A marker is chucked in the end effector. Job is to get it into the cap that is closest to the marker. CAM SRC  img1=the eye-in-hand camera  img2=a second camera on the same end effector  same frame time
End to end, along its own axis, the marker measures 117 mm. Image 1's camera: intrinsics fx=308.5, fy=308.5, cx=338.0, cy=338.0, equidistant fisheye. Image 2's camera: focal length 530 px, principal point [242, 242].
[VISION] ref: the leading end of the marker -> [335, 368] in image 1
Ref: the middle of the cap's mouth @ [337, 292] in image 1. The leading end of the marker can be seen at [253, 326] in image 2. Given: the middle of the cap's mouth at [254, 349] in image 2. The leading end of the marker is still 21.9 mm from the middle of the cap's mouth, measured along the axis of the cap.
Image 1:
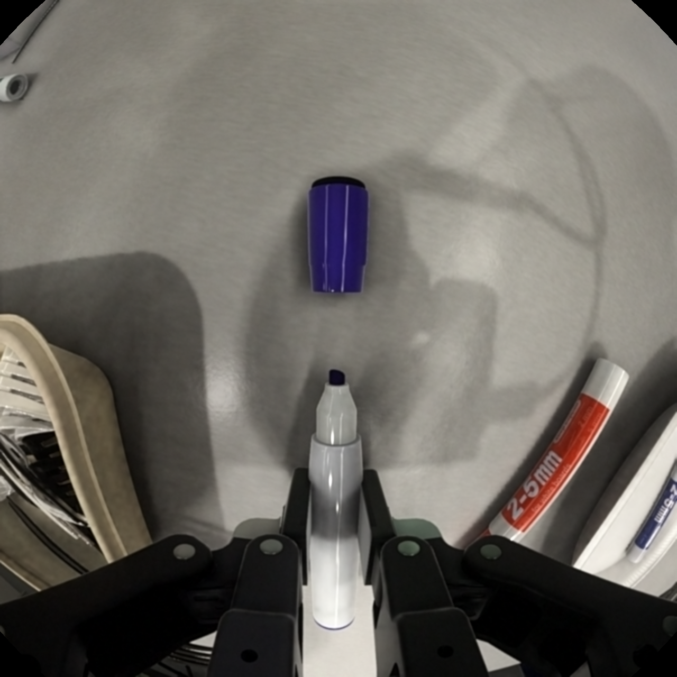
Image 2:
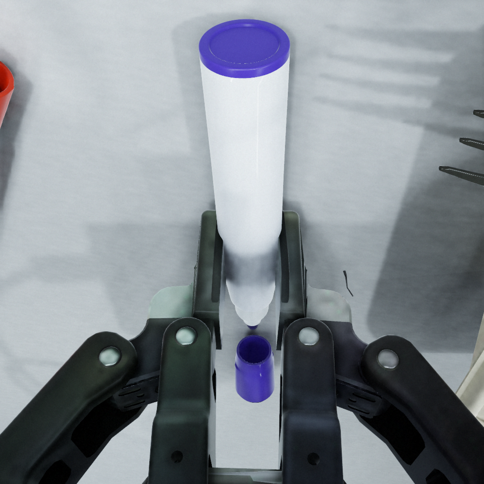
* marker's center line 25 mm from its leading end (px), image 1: [334, 447]
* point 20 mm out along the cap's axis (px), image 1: [336, 359]
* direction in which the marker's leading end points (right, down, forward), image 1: [0.01, -1.00, -0.09]
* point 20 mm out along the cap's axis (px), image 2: [253, 322]
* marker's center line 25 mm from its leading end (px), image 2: [252, 290]
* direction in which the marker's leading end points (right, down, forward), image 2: [0.03, 0.62, 0.79]
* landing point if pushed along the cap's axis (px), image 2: [254, 356]
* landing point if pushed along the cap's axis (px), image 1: [336, 292]
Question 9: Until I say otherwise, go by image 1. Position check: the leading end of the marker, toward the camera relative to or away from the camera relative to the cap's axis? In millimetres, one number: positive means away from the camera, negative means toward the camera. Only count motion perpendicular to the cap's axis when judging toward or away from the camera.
-3
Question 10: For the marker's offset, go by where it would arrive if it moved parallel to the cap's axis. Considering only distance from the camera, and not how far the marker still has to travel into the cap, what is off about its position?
It is too close to the camera
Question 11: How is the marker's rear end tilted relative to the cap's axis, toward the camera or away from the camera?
toward
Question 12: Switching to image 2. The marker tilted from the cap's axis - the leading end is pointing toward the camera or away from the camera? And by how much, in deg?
4° away
